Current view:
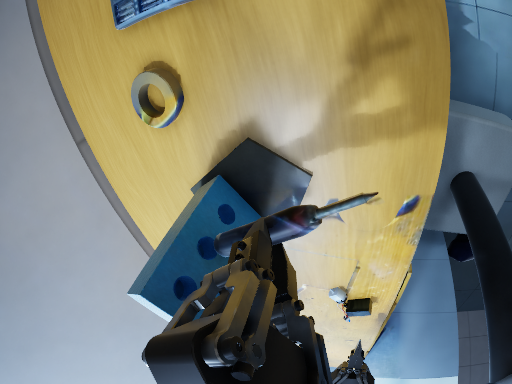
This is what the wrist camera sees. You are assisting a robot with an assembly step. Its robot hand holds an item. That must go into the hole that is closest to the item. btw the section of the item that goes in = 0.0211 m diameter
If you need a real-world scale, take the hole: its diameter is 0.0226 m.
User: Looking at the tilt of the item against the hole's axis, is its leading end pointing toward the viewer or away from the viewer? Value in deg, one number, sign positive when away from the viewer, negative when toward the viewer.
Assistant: -6
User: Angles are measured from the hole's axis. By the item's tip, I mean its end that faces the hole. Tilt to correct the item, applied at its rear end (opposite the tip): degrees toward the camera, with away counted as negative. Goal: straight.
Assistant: 6°
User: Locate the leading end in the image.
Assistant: [220, 246]
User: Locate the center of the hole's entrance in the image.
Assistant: [207, 248]
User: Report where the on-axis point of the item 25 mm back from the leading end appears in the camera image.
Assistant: [241, 239]
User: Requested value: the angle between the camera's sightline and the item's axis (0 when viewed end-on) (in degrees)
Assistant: 43
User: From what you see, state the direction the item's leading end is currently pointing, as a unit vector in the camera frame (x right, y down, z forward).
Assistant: [-0.76, 0.35, 0.55]
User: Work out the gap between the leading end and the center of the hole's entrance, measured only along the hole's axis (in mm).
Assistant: 19.5
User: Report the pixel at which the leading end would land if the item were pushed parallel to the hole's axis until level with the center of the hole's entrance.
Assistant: [208, 249]
